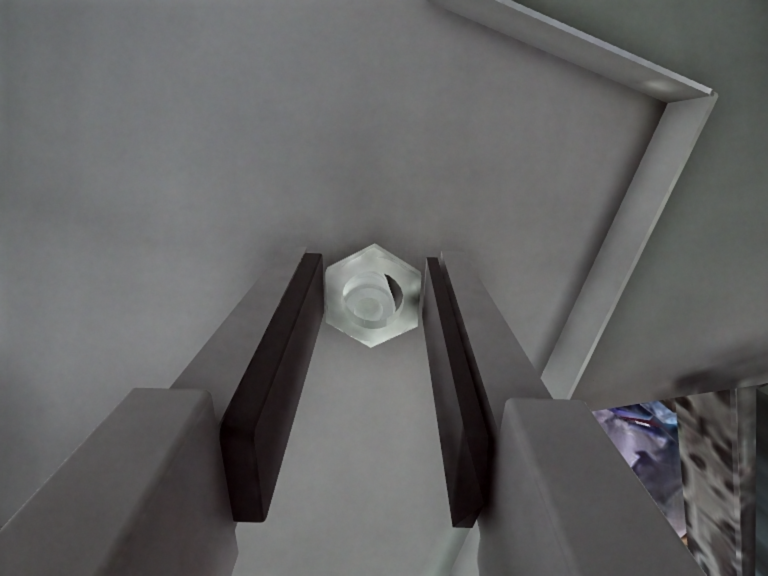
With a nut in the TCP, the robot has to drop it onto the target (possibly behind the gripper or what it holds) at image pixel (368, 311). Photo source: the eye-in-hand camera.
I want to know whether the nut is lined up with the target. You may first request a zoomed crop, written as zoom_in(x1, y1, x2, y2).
zoom_in(280, 190, 460, 370)
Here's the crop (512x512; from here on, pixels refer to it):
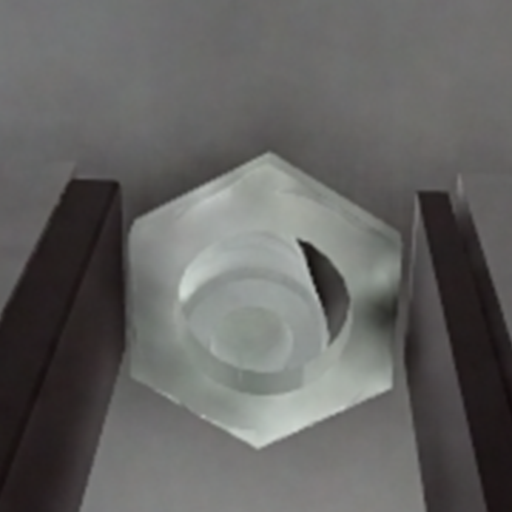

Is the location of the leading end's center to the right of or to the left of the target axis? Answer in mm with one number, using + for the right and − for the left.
+1.5

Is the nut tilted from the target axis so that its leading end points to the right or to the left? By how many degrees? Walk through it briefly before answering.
Leading end at (265, 294)
10 mm back along its center line: (257, 356)
If it were straight, that would be at (276, 344)
The difference has a component of 20.5 px to the left
At about 17.01 px/mm, that's 20.5 / 17.01 = 1.2 mm
Its rear end leans asin(1.2 / 10) = 7° that way, so its leading end points to the right
Answer: right, 7°

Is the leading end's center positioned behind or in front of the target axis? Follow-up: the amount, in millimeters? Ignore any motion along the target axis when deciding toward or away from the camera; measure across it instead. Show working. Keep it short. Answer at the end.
Leading end at (265, 294), target at (252, 345)
Gap along the axis ≈ 3.1 mm
Pushed straight on, it lands at (262, 281)
Its miss has a component of 61.8 px toward the viewer
Scale that way ≈ 13.68 px/mm
Offset = 61.8 / 13.68 = 4.5 mm
Answer: in front, 4.5 mm
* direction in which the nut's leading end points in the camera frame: [0.02, -0.35, 0.93]
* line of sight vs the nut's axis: 22°
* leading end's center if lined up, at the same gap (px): (254, 361)
